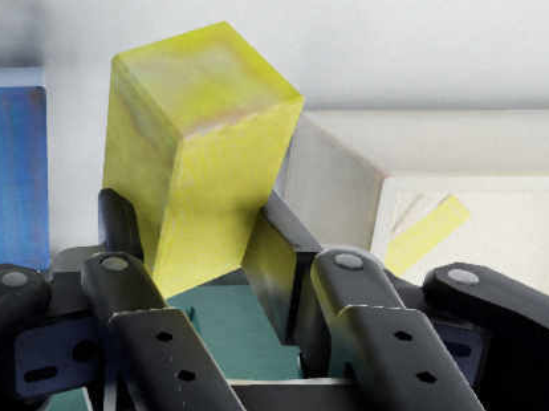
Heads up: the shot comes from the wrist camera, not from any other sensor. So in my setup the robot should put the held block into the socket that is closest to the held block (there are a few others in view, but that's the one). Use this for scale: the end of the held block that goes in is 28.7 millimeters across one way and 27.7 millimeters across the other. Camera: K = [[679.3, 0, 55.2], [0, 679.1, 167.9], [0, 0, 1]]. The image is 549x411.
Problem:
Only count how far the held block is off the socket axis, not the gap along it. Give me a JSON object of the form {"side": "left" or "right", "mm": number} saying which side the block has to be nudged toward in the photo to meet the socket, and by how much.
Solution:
{"side": "left", "mm": 1.9}
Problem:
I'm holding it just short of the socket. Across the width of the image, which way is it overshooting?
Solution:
To the right.
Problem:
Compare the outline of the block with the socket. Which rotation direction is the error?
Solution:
Counterclockwise
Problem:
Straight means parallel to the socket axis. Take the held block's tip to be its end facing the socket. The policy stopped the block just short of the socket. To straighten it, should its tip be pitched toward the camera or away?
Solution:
Its tip should be pitched toward the camera.
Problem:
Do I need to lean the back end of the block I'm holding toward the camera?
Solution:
No.
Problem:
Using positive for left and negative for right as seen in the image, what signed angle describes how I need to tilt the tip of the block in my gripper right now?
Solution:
-3°
